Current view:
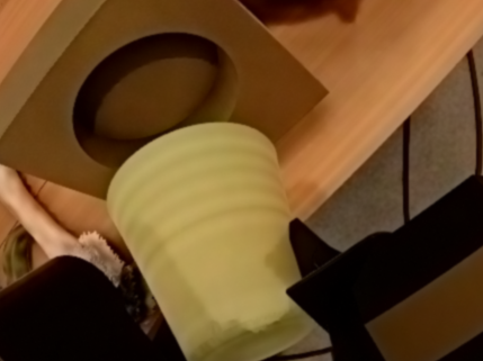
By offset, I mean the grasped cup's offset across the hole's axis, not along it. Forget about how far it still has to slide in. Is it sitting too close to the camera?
No
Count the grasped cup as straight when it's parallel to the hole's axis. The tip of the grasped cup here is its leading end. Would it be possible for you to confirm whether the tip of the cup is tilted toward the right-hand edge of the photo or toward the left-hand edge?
It is tilted toward the right-hand edge.
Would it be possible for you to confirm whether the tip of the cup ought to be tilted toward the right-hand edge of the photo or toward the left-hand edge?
It ought to be tilted toward the left-hand edge.
